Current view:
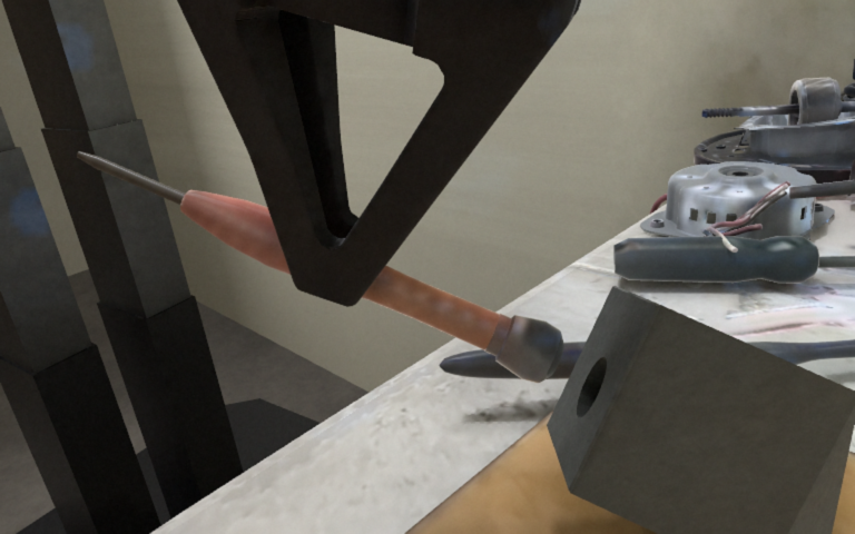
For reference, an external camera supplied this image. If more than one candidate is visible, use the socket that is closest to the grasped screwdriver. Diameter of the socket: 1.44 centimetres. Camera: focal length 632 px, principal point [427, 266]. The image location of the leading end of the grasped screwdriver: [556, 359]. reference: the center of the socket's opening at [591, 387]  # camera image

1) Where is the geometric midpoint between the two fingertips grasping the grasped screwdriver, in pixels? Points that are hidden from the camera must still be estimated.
[334, 286]
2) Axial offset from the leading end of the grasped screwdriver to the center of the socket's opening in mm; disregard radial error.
9.3 mm
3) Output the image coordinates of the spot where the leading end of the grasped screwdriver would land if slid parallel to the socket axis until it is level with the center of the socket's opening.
[595, 377]
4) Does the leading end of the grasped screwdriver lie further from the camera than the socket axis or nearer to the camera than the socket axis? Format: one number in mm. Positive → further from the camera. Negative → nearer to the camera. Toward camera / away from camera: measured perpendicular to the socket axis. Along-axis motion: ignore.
0.3
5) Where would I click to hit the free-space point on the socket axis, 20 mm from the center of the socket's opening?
[508, 349]
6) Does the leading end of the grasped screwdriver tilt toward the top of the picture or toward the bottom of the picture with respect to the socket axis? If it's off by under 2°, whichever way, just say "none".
none
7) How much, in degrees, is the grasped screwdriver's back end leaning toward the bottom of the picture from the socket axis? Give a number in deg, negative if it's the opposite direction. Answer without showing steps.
1
